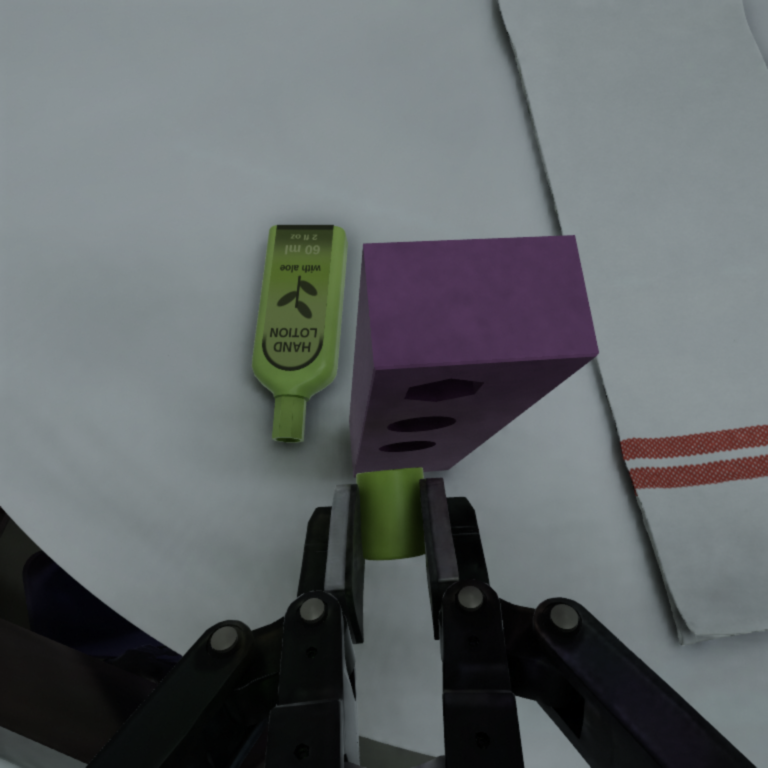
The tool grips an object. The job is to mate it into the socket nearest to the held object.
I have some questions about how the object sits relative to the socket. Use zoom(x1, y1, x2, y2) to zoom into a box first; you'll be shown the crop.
zoom(290, 390, 520, 620)
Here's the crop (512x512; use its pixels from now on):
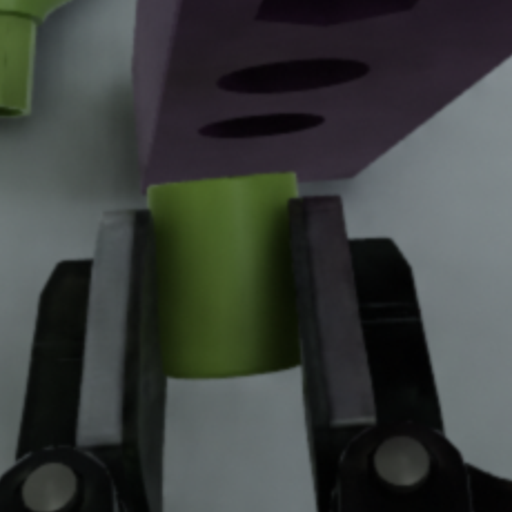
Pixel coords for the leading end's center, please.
[221, 179]
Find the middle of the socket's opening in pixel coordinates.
[292, 77]
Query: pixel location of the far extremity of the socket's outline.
[292, 92]
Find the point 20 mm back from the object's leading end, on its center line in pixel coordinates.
[236, 335]
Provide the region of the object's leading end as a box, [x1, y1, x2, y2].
[146, 171, 295, 186]
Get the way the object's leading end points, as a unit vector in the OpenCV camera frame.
[-0.10, -0.98, 0.18]
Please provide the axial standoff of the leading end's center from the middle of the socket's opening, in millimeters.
13.0 mm
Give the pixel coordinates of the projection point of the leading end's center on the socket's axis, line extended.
[303, 173]
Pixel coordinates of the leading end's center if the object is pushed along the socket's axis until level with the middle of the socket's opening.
[212, 81]
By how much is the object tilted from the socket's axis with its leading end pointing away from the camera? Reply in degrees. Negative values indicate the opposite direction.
-6
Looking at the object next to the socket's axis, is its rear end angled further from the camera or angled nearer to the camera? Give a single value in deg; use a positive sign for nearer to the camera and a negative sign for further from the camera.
-6
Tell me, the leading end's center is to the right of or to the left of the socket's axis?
Left
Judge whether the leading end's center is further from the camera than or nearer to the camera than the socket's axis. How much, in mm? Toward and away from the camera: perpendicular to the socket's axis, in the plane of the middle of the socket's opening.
Nearer, 2.0 mm
